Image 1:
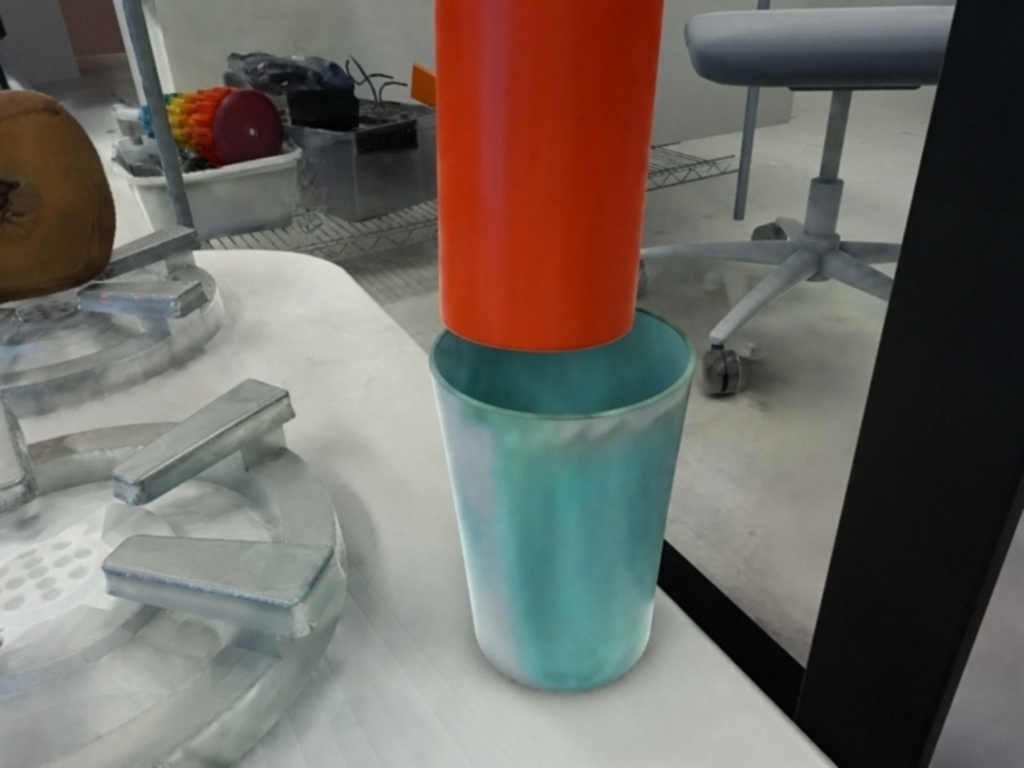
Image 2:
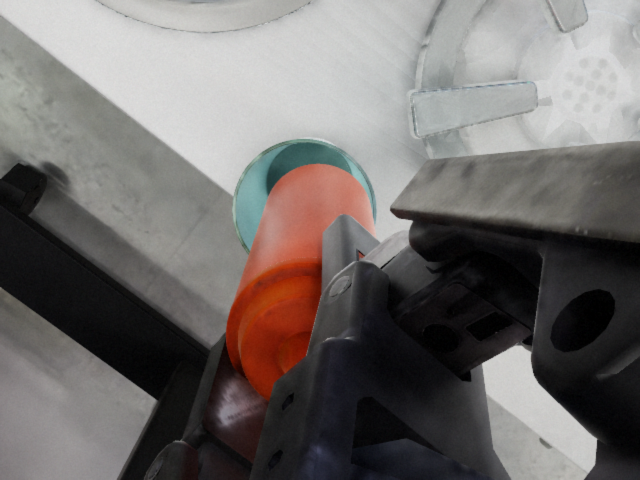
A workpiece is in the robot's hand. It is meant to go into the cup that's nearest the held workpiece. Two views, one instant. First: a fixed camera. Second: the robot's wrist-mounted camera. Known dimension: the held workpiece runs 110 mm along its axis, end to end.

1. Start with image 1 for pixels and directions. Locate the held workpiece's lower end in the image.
(536, 320)

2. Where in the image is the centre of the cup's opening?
(560, 347)

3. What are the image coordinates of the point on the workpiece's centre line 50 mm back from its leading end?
(548, 7)

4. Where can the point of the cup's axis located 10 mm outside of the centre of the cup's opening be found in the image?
(560, 295)

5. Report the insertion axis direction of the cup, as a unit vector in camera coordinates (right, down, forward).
[0.04, 0.87, 0.49]

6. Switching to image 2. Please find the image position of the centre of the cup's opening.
(304, 211)

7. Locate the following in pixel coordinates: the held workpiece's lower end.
(318, 214)

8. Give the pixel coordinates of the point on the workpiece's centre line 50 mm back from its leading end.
(314, 276)

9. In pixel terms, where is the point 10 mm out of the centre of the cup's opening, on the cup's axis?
(303, 217)

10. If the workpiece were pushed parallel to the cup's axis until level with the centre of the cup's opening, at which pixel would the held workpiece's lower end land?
(318, 212)

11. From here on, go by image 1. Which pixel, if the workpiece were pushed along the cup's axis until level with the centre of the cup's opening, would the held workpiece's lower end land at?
(536, 343)

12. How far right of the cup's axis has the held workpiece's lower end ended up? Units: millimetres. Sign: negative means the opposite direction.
-4.2

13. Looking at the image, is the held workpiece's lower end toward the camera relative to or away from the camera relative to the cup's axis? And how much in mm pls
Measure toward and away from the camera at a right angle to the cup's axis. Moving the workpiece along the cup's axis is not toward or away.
Away, 1.8 mm

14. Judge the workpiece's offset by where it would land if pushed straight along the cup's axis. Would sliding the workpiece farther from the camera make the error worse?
Yes

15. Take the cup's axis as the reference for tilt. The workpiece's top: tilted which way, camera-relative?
Away from the camera.

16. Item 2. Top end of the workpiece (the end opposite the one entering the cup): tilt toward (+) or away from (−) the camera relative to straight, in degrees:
-7°
